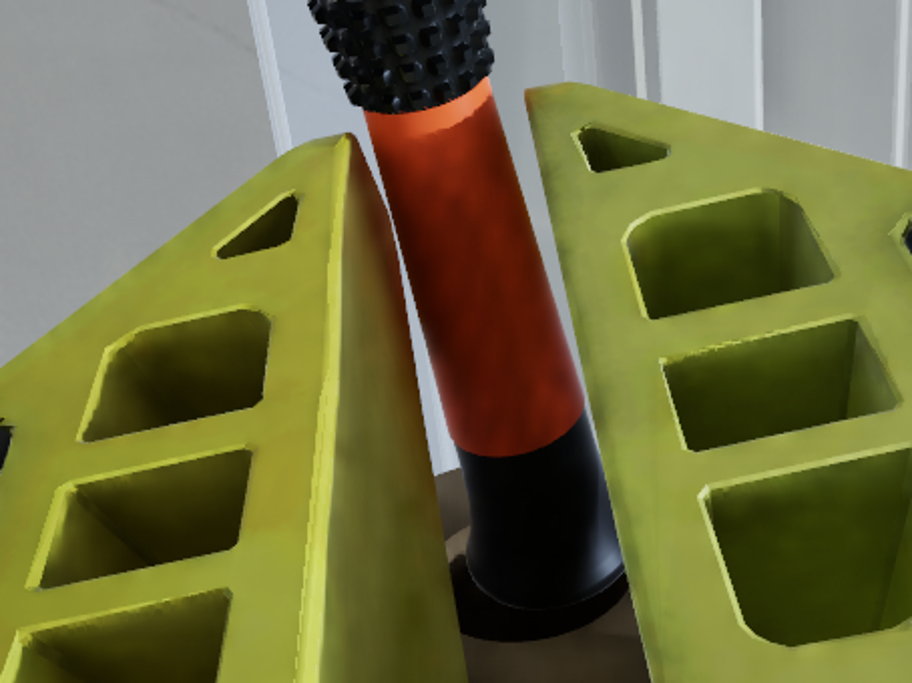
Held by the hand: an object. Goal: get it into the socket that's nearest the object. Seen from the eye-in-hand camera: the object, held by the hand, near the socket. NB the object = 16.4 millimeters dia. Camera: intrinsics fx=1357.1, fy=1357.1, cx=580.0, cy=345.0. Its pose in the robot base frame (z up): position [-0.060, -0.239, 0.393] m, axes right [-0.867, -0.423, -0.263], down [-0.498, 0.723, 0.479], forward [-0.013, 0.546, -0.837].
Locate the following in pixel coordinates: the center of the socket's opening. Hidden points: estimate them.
[528, 570]

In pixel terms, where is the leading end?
[555, 550]

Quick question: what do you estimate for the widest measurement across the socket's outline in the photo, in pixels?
215

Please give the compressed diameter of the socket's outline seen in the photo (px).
131

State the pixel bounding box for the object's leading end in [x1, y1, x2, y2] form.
[470, 490, 641, 615]

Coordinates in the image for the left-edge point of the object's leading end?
[470, 569]

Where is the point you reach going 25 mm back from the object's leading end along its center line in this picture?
[494, 335]

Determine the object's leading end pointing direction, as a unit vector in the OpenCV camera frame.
[0.19, 0.80, 0.57]

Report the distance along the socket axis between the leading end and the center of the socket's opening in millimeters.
1.4 mm

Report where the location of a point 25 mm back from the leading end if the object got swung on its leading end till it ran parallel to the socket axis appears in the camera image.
[524, 314]

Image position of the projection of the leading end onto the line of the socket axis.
[526, 558]

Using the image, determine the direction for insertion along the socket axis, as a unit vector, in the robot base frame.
[-0.53, 0.85, 0.00]

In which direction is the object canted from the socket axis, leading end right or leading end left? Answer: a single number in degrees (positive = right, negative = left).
6

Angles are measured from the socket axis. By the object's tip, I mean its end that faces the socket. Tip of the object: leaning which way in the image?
Right

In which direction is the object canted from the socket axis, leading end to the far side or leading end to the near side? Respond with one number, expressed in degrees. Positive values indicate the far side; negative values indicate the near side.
6

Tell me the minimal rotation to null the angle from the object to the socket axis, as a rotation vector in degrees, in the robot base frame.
[7, 4, -4]

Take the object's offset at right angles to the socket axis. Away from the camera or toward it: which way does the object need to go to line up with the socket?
toward

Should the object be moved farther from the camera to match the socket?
No

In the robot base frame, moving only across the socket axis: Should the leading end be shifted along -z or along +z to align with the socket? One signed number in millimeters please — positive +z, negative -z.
1.6
